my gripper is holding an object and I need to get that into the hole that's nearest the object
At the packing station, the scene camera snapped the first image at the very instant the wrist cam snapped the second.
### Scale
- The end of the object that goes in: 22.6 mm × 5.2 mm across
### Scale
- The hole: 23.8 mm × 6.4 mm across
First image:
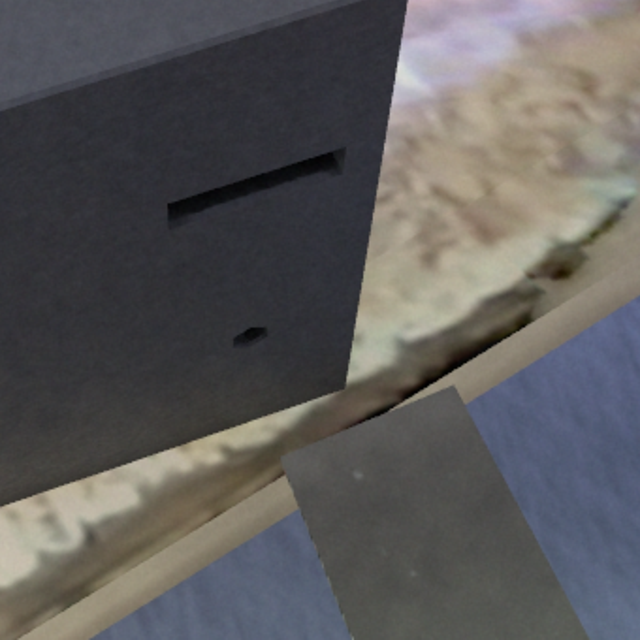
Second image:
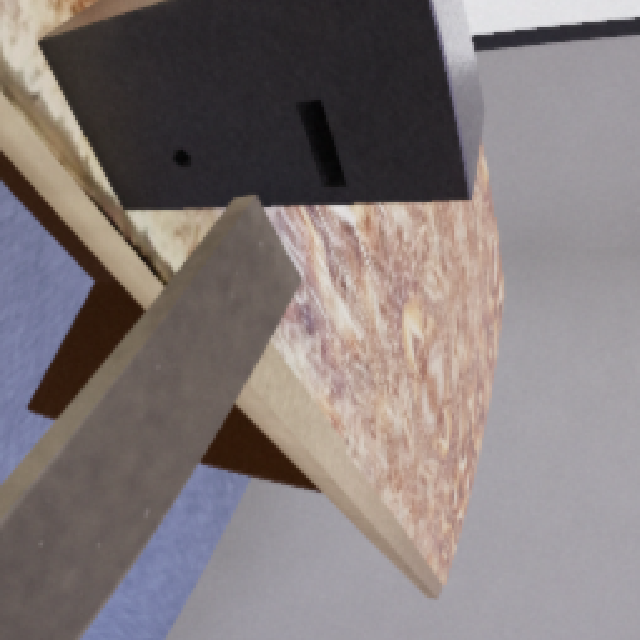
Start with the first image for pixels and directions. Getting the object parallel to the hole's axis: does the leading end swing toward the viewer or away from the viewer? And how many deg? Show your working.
Leading end at [367, 427]
10 mm back along its center line: [404, 505]
If it were straight, that would be at [403, 505]
The difference has a component of 1.3 px away from the viewer
At about 2.71 px/mm, that's 1.3 / 2.71 = 0.5 mm
Its rear end leans asin(0.5 / 10) = 3° that way, so its leading end points toward the viewer
So: 3 deg away
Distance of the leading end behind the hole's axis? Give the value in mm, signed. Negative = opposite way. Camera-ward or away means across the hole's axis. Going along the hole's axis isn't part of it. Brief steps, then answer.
The first image: leading end at [367, 427], hole at [257, 188]
The second image: leading end at [269, 240], hole at [322, 145]
Let g be the gap along the axis, d the offset away from the first image's camera, and s the offset to the right in the first image
s ≈ 0.0 mm
In the first image it looks 30.3 mm out along the axis: 0.88 g + 0.48 d = 30.3
In the second image it looks -0.1 mm across the axis (right is positive): -0.59 d + 0.81 s = -0.1
Solving: g = 34.3 mm, d = 0.2 mm
So: 0.2
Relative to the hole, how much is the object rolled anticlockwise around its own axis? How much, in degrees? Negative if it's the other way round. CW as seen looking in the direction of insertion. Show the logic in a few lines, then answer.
Across its leading end, its midline runs from [281, 463] to [453, 391]
Matched to the hole, that would run from [281, 459] to [452, 396]
So it's rolled about 8° anticlockwise
So: 8
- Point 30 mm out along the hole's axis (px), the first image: [351, 393]
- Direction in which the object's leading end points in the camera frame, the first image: [-0.35, -0.81, 0.47]
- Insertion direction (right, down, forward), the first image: [-0.33, -0.79, 0.51]
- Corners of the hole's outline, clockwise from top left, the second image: [295, 103], [320, 100], [347, 186], [323, 187]
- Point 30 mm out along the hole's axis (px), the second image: [278, 225]
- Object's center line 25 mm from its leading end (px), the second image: [208, 335]
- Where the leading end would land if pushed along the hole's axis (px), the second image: [322, 146]
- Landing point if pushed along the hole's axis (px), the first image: [257, 188]
